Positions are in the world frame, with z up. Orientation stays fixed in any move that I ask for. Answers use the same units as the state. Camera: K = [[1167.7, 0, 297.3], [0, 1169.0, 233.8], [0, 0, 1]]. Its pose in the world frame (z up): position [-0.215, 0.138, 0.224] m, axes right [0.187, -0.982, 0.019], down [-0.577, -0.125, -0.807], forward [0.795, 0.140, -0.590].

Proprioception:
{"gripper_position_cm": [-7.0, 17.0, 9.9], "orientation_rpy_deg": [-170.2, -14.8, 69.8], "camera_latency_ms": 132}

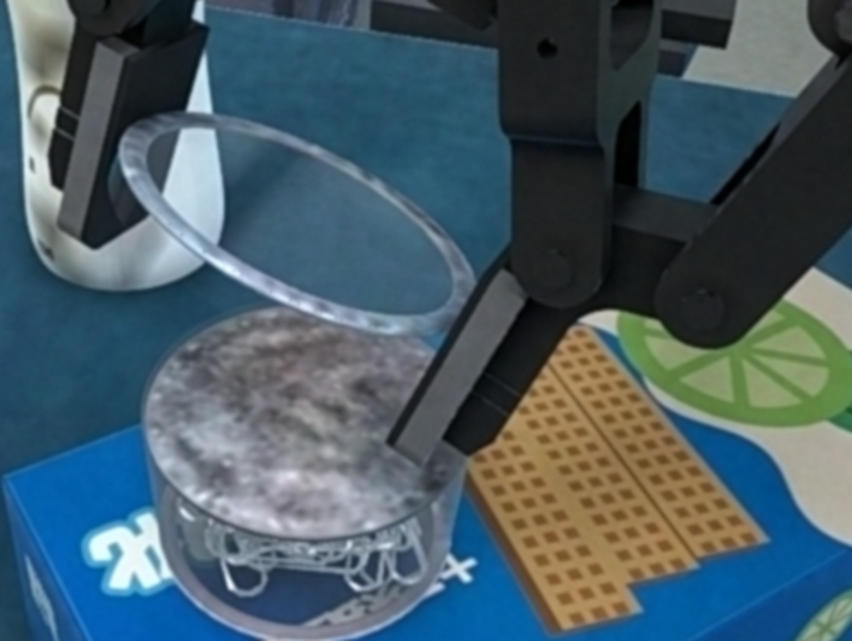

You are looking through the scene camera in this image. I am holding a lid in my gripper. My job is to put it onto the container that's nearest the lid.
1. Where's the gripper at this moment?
[-7.0, 17.0, 9.9]

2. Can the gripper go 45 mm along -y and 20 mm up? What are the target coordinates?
[-7.0, 12.5, 11.9]
